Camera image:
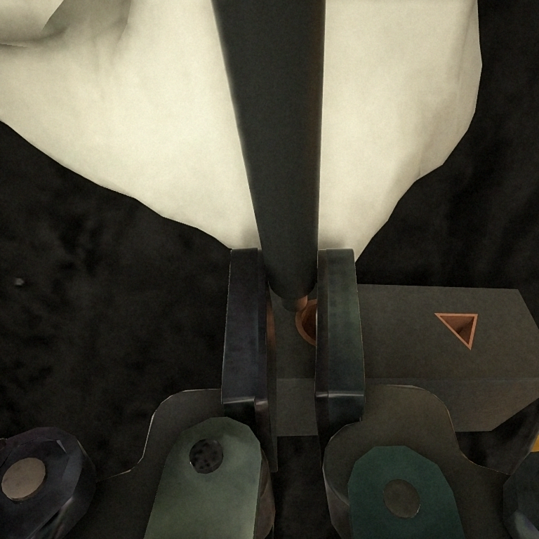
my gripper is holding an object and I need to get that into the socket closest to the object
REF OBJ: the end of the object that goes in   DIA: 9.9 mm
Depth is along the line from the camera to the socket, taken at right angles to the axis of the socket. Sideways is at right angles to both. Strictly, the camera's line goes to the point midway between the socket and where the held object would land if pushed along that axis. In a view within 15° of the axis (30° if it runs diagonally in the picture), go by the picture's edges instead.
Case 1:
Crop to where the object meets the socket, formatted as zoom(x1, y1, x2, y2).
zoom(170, 160, 390, 380)
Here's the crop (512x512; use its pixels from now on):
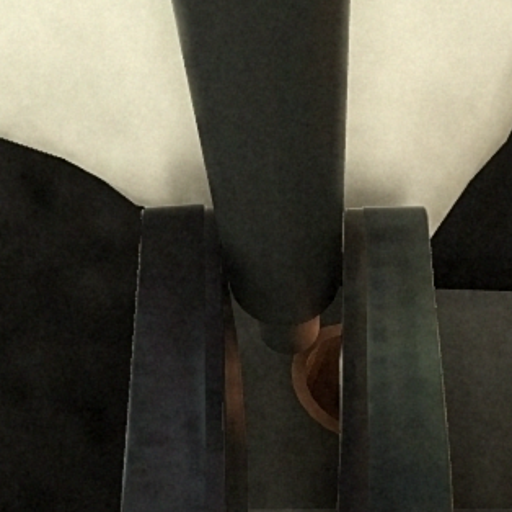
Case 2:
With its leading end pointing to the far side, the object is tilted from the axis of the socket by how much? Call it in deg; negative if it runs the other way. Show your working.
Leading end at [288, 326]
30 mm back along its center line: [276, 180]
If it were straight, that would be at [362, 103]
The difference has a component of 85.0 px to the near side
At about 9.01 px/mm, that's 85.0 / 9.01 = 9.4 mm
Its tail end leans asin(9.4 / 30) = 18° that way, so its leading end points to the far side
=> 18
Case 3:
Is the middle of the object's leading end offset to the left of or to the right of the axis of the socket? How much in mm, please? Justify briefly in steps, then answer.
Leading end at [288, 326], socket at [359, 379]
Gap along the axis ≈ 4.0 mm
Pushed straight in, it lands at [281, 348]
Its miss has a component of 83.7 px left
Scale that way ≈ 9.86 px/mm
Offset = 83.7 / 9.86 = 8.5 mm
=> Left, 8.5 mm
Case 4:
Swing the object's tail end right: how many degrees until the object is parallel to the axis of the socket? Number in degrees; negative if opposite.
7
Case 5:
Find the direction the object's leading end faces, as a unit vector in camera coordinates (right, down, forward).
[0.08, 0.42, 0.90]
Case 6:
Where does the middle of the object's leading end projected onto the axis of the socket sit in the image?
[368, 358]
